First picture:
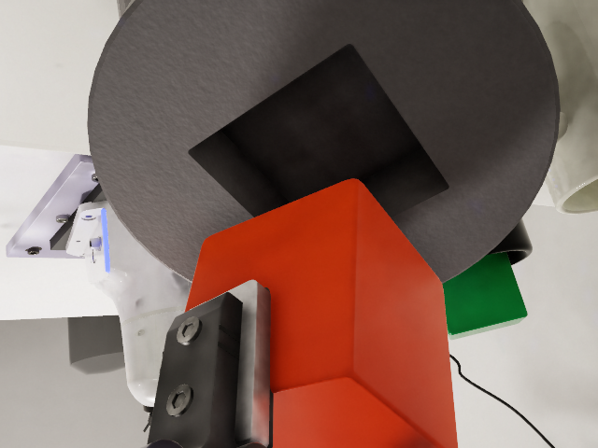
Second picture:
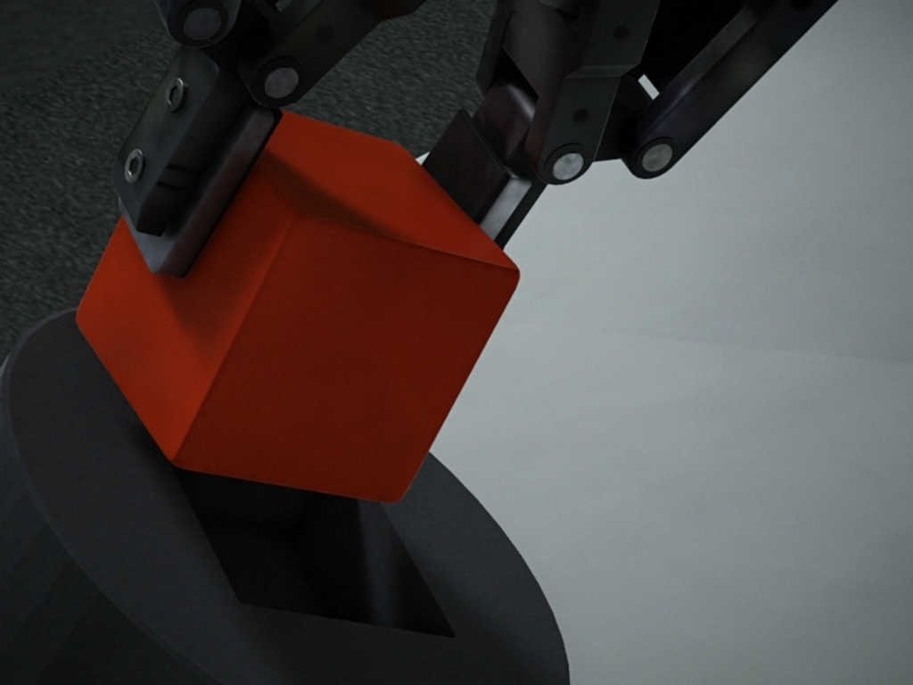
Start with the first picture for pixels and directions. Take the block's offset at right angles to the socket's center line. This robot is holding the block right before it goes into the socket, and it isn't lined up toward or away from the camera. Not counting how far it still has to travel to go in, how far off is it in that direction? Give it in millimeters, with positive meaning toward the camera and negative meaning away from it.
-22 mm

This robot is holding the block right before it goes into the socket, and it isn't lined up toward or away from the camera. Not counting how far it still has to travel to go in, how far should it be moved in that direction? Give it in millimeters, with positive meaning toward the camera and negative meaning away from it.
+22 mm

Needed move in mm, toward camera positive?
22 mm

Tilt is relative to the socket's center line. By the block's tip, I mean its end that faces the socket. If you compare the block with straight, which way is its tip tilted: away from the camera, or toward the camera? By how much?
Toward the camera, 7 degrees

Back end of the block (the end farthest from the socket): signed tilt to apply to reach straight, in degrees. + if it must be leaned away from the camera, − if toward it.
-7°

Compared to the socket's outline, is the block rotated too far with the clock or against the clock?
with

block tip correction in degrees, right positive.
-5

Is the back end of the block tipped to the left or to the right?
left
